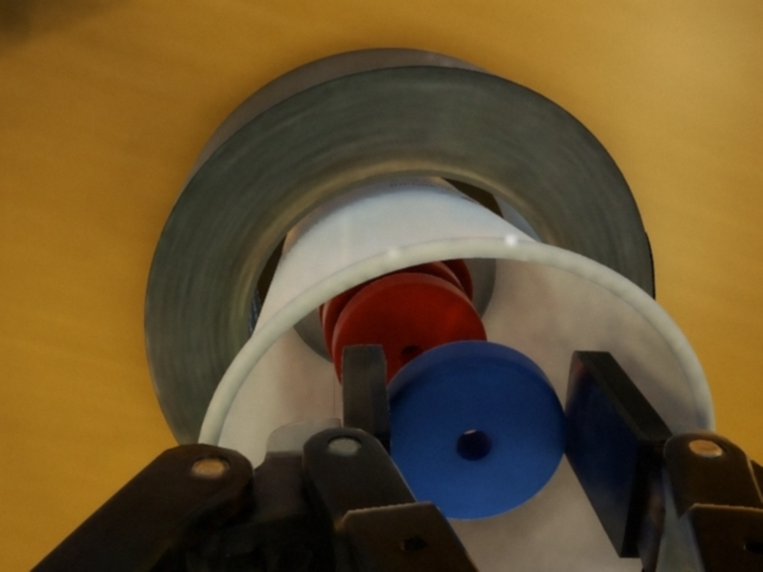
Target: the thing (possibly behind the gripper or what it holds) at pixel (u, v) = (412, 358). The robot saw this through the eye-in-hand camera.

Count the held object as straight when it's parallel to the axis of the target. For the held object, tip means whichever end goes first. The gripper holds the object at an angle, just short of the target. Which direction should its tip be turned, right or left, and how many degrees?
Left, 4 degrees
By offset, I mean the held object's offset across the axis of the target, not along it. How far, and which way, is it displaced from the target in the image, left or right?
6.3 mm right
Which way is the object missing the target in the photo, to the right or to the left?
It's missing it to the right.
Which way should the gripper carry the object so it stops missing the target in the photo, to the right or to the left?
It should carry it to the left.
